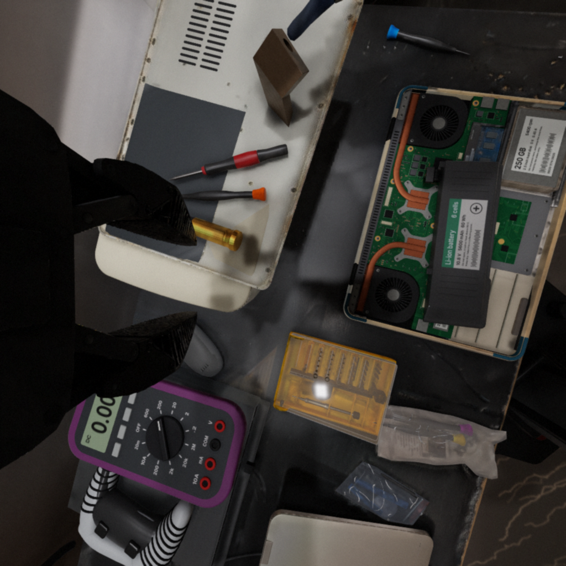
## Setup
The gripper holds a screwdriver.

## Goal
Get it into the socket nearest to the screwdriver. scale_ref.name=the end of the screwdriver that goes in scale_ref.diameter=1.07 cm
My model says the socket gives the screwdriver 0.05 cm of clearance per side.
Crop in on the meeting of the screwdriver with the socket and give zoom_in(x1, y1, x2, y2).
zoom_in(270, 0, 370, 100)
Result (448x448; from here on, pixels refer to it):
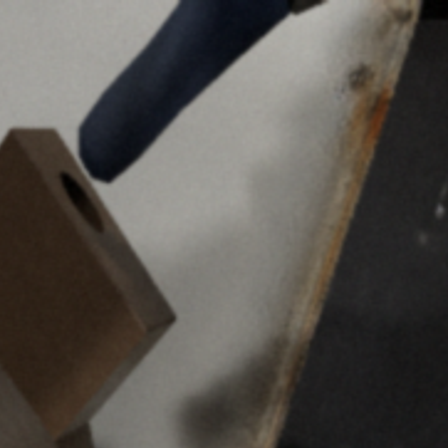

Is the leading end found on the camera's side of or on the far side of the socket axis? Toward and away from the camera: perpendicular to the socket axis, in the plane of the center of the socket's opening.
Camera's side

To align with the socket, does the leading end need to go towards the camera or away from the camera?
Away

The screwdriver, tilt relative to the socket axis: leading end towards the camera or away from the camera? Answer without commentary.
Towards

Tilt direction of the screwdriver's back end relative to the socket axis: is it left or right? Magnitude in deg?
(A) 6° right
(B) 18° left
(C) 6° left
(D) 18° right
A

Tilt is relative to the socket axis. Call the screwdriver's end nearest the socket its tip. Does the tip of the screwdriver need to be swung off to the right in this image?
Yes.

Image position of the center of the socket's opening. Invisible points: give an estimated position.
(82, 202)

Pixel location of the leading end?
(85, 165)

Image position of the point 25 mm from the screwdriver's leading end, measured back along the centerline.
(199, 39)

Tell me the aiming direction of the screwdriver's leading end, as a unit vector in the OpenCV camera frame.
[-0.77, 0.37, 0.51]

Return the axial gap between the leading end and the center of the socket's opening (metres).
0.0057 m

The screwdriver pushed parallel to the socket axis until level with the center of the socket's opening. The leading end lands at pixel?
(64, 195)

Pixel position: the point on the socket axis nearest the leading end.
(103, 174)
